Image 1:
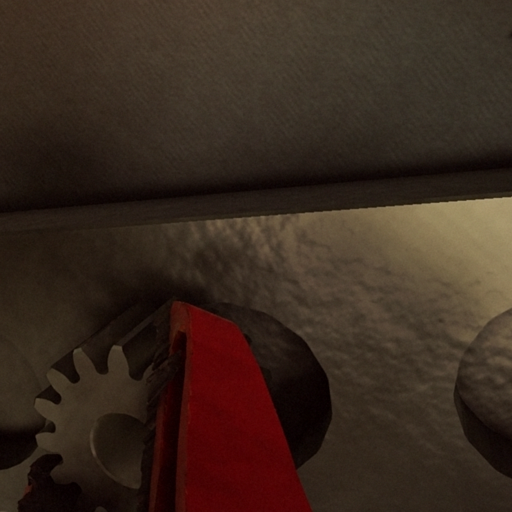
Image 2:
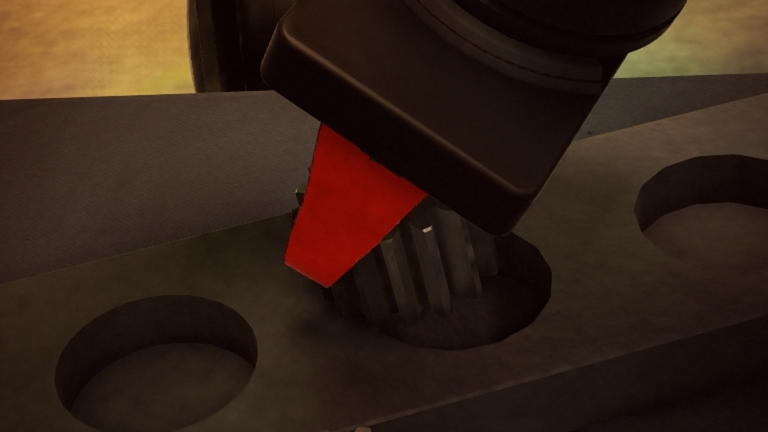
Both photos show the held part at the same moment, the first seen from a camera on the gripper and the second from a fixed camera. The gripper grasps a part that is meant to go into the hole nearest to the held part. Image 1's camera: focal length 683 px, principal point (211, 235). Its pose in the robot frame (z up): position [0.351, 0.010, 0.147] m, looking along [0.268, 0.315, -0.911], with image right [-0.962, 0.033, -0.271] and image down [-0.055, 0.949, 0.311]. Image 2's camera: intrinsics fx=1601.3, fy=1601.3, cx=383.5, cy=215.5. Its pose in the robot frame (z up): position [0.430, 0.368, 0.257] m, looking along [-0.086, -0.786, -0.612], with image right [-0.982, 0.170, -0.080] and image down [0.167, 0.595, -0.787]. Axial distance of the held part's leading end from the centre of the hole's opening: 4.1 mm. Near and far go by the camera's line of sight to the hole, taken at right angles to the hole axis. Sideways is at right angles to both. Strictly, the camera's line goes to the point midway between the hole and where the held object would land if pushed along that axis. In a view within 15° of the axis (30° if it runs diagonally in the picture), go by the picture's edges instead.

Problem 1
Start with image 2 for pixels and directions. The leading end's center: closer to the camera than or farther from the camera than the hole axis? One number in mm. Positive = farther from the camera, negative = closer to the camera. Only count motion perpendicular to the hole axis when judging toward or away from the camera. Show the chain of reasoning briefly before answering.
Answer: Image 2: leading end at (410, 266), hole at (453, 283)
Image 1: leading end at (184, 386), hole at (229, 396)
Let g be the gap along the axis, d the offset away from image 2's camera, and s the offset to the right in image 2
s ≈ -9.4 mm
In image 2 it looks 4.6 mm out along the axis: 0.76 g + 0.65 d + 0.01 s = 4.6
In image 1 it looks 2.4 mm out along the axis: 0.57 g - 0.79 d - 0.21 s = 2.4
Solving: g = 4.1 mm, d = 2.4 mm
So: 2.4
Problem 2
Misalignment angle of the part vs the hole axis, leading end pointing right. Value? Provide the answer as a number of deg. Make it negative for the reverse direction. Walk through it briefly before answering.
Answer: Leading end at (410, 266)
10 mm back along its center line: (402, 232)
If it were straight, that would be at (407, 231)
The difference has a component of 5.7 px left
At about 4.45 px/mm, that's 5.7 / 4.45 = 1.3 mm
Its tail end leans asin(1.3 / 10) = 7° that way, so its leading end points right
So: 7
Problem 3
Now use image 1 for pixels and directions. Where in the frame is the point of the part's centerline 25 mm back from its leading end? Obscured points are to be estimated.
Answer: (126, 450)
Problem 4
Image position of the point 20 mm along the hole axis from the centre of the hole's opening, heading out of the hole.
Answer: (203, 450)
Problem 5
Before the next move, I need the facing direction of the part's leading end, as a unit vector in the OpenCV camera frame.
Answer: [0.39, -0.28, 0.87]
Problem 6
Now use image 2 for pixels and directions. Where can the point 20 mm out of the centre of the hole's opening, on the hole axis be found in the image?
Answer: (448, 214)
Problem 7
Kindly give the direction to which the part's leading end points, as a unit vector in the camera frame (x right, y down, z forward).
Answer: [0.21, 0.77, 0.60]
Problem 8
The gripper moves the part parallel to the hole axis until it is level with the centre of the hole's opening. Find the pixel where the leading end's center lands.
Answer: (412, 279)
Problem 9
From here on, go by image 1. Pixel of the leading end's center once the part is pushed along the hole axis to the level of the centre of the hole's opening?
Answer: (189, 377)
